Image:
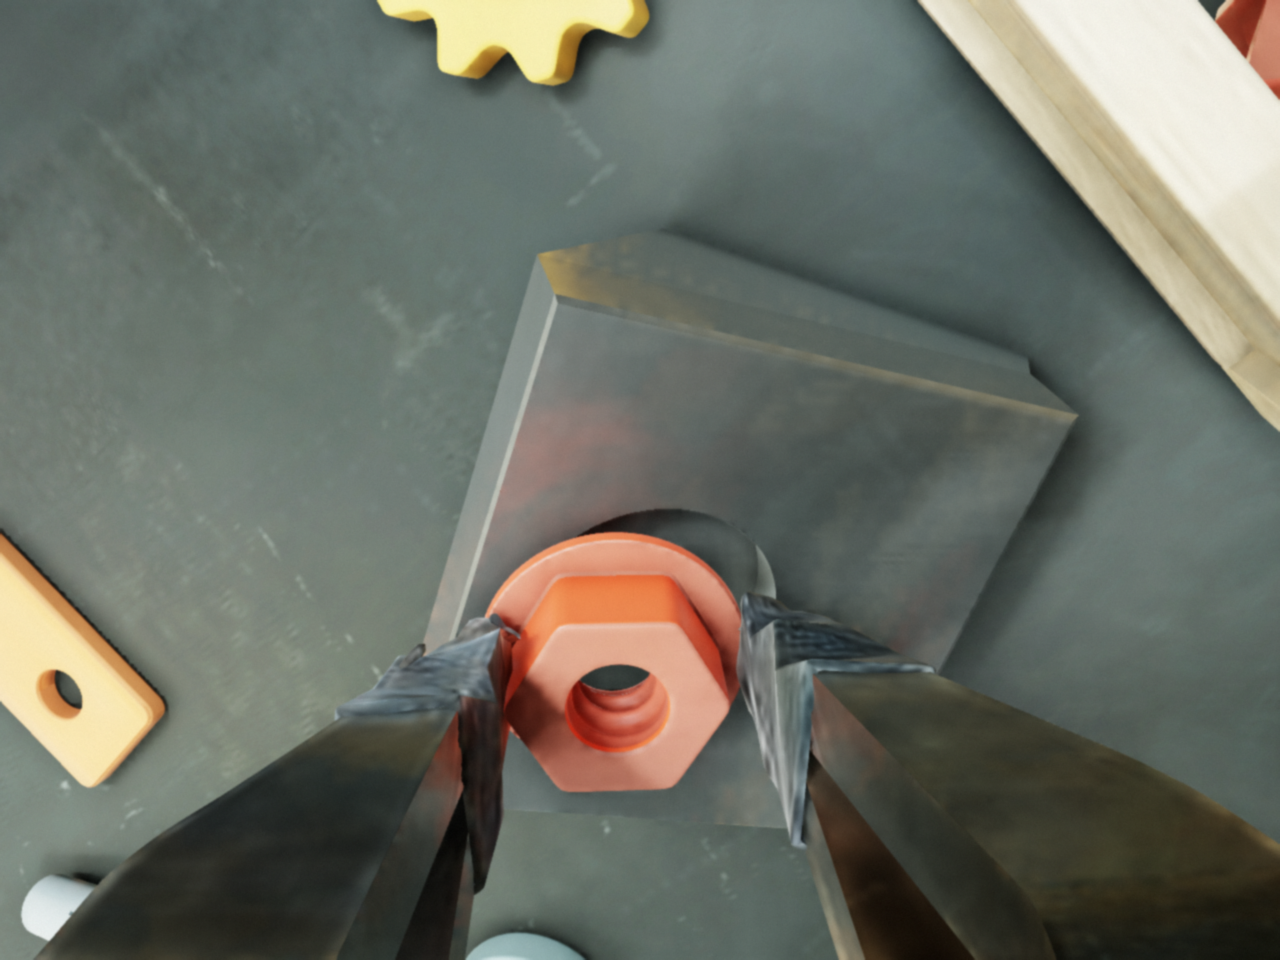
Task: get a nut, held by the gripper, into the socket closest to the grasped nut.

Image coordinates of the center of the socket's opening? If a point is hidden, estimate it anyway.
(648, 623)

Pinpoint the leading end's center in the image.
(612, 648)

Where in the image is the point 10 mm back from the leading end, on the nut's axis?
(616, 692)

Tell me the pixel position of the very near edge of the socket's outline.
(612, 518)

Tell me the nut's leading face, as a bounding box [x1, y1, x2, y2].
[480, 530, 744, 756]

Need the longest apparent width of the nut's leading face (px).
265

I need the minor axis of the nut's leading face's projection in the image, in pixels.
225

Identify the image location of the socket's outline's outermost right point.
(773, 577)

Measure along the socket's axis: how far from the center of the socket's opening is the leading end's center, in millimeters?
10.4 mm

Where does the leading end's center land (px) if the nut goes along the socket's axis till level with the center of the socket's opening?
(597, 601)

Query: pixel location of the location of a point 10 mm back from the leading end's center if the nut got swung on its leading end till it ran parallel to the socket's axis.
(629, 699)

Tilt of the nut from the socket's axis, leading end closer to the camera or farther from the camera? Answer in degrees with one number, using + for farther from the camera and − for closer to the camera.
+9

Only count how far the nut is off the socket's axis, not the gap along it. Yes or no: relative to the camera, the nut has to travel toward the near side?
No

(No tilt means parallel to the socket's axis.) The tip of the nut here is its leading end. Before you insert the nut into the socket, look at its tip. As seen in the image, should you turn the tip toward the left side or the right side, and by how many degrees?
The left side, 7 degrees

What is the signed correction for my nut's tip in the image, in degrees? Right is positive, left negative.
-7°
